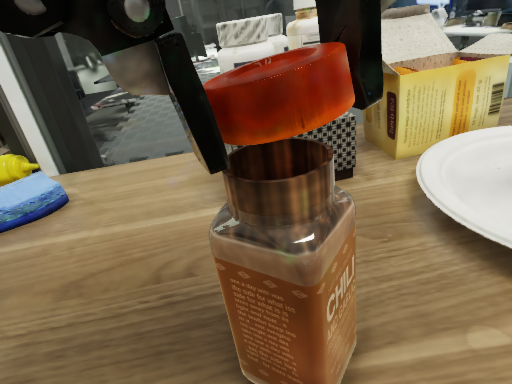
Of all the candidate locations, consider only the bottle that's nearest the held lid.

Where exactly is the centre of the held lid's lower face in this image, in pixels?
(283,115)
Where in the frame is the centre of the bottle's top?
(275,156)
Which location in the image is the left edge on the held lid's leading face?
(217,133)
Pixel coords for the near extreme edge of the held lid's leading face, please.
(287,138)
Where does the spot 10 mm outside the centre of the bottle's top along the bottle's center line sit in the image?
(272,127)
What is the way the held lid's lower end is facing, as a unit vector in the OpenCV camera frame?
[0.28, 0.85, 0.45]
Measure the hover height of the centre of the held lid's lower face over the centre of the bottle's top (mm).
13 mm
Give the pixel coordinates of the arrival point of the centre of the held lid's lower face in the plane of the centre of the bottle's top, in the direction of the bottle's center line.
(287,152)
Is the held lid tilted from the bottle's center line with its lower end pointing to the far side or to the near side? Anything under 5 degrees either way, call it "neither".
neither
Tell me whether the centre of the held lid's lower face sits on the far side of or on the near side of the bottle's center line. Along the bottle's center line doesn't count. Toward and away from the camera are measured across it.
far side
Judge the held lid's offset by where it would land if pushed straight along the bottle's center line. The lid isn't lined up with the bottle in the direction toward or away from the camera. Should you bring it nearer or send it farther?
Nearer
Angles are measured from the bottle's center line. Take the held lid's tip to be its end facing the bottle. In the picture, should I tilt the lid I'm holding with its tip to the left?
Yes
